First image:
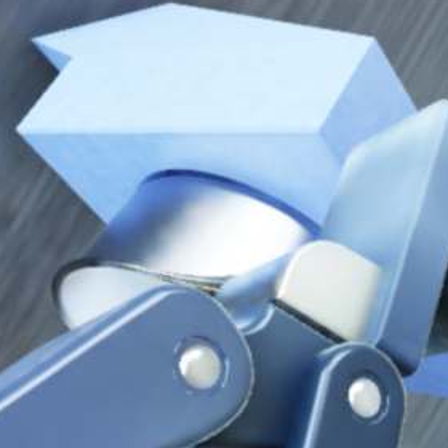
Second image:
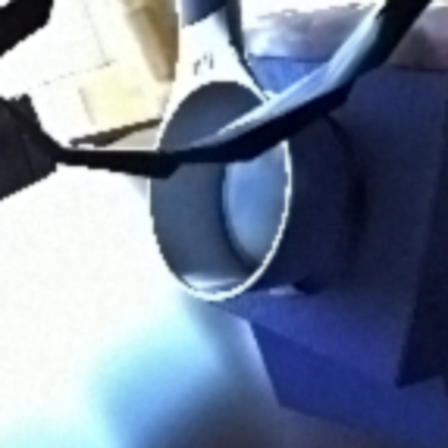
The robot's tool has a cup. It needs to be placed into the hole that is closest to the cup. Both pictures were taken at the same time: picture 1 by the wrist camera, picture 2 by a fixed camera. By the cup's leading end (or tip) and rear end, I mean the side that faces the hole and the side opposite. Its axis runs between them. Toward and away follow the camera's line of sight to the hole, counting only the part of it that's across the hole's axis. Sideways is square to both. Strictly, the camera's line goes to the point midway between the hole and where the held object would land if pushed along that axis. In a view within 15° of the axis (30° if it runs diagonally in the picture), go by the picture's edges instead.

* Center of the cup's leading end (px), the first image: (253, 262)

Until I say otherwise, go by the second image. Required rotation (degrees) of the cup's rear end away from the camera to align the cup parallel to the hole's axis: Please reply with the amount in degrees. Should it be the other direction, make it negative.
-1

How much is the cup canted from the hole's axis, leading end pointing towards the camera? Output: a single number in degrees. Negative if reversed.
+1

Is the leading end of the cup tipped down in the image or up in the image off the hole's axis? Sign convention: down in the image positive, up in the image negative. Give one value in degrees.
+2

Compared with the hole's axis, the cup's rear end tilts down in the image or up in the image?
Up
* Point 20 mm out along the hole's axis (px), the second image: (236, 199)
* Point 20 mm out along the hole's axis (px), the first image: (210, 341)
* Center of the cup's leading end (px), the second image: (278, 192)
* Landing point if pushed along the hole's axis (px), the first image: (258, 254)
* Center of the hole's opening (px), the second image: (289, 200)
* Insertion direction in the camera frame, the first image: [0.38, -0.79, 0.49]
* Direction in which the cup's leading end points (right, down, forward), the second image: [0.75, 0.06, 0.66]
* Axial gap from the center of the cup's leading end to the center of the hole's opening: 2.2 mm
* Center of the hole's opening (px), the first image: (258, 261)

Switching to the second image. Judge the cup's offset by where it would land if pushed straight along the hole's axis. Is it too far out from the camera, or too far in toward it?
Too far out from the camera, 2.1 mm.

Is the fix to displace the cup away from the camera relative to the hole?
No
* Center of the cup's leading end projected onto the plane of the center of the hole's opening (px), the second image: (284, 192)
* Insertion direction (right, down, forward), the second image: [0.74, 0.02, 0.67]

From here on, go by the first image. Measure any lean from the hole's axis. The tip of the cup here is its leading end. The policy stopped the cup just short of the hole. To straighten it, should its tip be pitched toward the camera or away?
Its tip should be pitched toward the camera.

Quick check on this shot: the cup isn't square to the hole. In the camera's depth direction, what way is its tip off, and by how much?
Away from the camera, 2°
